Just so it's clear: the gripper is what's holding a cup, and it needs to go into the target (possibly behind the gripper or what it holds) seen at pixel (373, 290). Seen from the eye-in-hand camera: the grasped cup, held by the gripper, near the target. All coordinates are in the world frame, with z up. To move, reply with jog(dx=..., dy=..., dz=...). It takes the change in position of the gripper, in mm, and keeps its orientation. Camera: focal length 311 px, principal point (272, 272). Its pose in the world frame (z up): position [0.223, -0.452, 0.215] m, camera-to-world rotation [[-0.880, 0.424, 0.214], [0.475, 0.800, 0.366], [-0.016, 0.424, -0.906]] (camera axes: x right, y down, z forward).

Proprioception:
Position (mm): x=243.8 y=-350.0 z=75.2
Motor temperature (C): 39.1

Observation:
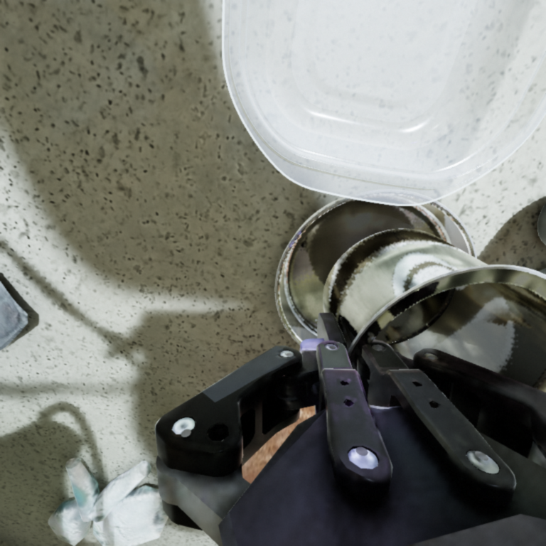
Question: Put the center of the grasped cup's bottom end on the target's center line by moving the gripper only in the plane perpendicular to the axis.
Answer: jog(dx=8.0, dy=0.5, dz=0.0)
